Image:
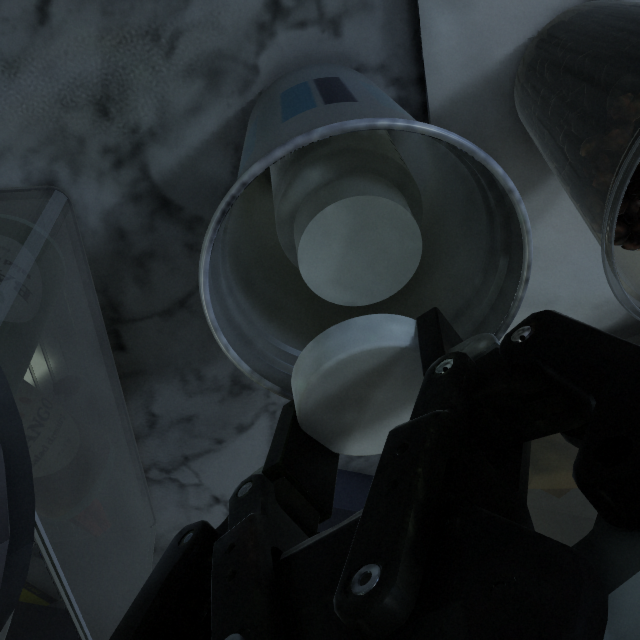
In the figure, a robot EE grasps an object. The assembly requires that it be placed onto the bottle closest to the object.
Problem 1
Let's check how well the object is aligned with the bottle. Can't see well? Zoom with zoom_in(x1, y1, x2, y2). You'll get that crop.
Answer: zoom_in(210, 200, 560, 550)
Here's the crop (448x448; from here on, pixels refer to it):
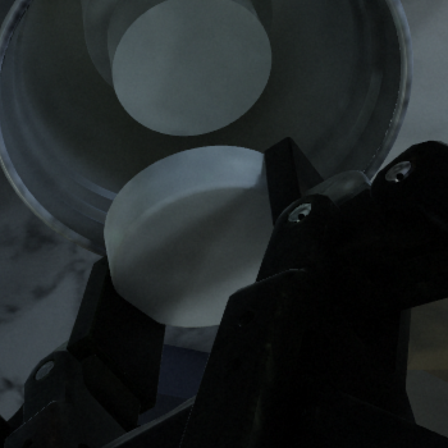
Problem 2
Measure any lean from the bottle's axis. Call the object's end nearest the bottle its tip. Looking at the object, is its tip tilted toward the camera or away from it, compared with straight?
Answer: toward
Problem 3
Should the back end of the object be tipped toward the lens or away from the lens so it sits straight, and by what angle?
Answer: Toward the lens, 4.1°
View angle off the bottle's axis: 31.6°
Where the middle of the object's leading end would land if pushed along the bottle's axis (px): (182, 143)
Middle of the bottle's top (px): (192, 69)
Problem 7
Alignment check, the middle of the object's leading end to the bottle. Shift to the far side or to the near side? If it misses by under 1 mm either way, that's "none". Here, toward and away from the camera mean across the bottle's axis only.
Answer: Near side
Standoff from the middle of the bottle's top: 32 mm
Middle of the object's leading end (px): (202, 222)
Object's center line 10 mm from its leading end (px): (211, 252)
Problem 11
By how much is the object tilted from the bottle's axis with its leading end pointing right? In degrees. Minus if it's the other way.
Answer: -1.6
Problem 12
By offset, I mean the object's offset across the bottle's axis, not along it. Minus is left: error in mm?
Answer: -8 mm
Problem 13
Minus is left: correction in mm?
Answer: 8 mm
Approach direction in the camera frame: [-0.11, -0.59, 0.80]
